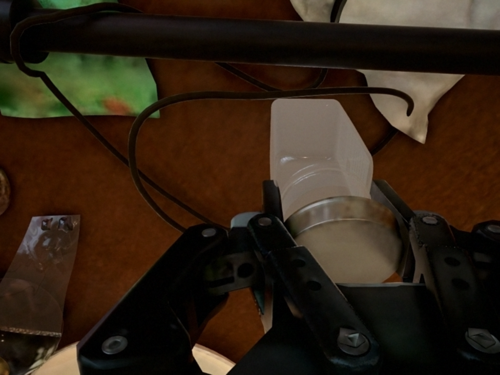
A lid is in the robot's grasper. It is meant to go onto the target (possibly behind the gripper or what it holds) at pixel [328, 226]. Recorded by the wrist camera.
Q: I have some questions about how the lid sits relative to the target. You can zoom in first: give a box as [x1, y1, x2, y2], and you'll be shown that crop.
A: [240, 120, 460, 340]
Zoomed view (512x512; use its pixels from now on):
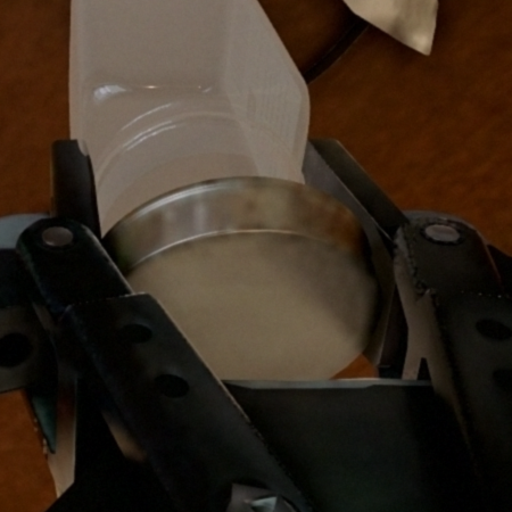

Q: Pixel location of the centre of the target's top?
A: (205, 248)

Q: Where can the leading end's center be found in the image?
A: (224, 276)

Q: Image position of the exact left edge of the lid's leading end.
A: (89, 304)

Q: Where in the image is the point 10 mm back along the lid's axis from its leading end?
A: (235, 326)

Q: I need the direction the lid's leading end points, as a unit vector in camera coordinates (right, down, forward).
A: [0.01, -0.66, 0.75]

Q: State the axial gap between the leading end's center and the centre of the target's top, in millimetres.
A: 6

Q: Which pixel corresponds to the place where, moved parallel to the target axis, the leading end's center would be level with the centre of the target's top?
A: (217, 254)

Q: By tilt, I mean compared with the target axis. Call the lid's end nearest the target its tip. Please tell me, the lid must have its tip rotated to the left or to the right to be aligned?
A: To the left.

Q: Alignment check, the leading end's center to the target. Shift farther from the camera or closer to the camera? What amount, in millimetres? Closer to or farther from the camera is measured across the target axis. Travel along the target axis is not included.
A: 2 mm closer

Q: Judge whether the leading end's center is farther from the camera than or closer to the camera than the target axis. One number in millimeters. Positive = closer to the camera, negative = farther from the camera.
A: -2

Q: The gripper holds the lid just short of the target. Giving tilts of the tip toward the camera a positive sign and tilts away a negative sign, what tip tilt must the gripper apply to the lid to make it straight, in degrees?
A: -11°

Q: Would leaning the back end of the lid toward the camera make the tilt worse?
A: No

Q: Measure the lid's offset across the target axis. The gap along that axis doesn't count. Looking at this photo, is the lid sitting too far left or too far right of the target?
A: It's sitting too far right.

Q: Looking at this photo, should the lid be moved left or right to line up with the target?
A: It should be moved left.

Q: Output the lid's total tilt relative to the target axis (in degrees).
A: 12
